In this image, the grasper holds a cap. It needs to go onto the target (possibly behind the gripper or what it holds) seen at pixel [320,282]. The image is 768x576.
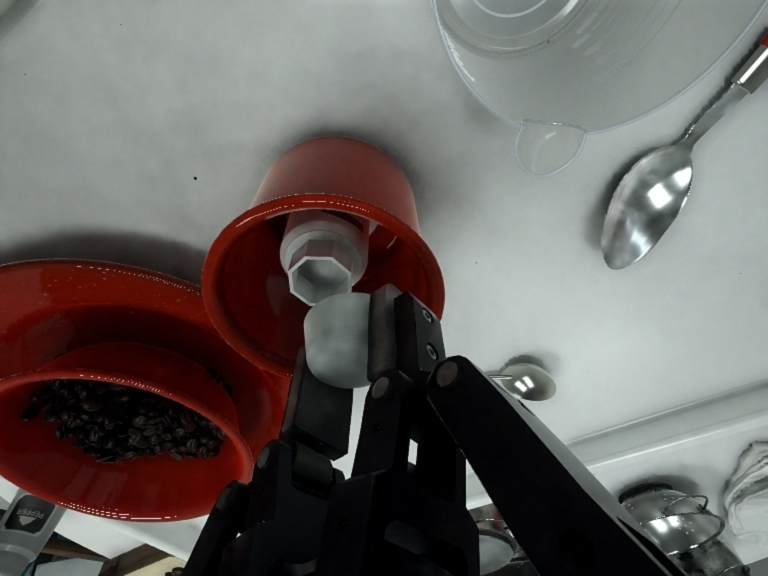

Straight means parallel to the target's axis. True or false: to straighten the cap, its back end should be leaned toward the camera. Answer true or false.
true

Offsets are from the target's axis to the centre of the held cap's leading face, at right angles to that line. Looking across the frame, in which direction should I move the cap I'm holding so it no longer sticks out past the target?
To the left.

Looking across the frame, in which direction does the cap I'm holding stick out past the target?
To the right.

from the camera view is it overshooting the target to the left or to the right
to the right

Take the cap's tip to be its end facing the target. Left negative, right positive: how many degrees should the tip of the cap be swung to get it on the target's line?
5°

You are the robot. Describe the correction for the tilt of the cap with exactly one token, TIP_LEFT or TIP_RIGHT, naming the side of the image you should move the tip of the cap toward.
TIP_RIGHT

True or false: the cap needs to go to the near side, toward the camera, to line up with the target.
False

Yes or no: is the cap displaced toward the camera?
Yes

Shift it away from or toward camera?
Away
